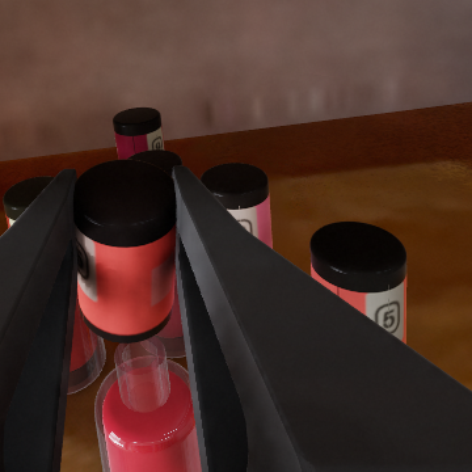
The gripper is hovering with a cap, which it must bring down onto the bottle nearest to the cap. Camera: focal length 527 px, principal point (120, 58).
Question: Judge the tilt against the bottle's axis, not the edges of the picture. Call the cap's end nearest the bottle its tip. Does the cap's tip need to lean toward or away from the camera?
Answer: It needs to lean toward the camera.

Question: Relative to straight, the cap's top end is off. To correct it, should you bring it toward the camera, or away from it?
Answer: away

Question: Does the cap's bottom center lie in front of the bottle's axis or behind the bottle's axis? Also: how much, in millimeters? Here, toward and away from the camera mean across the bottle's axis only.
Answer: In front, 7.4 mm

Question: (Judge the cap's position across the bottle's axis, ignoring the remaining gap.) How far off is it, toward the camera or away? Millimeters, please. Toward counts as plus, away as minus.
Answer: +7.4 mm

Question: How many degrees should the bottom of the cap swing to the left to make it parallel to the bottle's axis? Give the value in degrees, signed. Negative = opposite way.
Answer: -6

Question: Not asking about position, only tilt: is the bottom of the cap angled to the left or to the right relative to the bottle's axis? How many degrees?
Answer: Left, 6°

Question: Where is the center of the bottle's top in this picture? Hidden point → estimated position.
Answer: (139, 353)

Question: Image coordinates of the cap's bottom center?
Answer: (126, 301)

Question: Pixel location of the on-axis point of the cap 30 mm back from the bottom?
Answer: (124, 195)

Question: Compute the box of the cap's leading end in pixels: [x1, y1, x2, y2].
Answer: [79, 265, 173, 343]

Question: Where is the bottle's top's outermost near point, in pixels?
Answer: (143, 374)

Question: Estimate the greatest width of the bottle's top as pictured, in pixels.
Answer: 52 px

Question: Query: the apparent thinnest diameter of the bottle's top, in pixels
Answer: 40 px

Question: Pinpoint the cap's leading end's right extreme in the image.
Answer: (172, 296)

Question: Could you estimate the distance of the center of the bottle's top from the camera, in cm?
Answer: 15.3 cm

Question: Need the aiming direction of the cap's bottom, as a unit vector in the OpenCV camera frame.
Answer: [0.01, 0.91, 0.41]

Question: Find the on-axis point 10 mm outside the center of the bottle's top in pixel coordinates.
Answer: (134, 320)

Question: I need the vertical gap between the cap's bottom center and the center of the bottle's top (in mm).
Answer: 21.9 mm

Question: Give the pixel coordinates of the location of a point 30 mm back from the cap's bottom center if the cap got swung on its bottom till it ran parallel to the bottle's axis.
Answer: (107, 182)

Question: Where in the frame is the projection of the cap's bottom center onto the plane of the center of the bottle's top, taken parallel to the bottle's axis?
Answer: (138, 378)
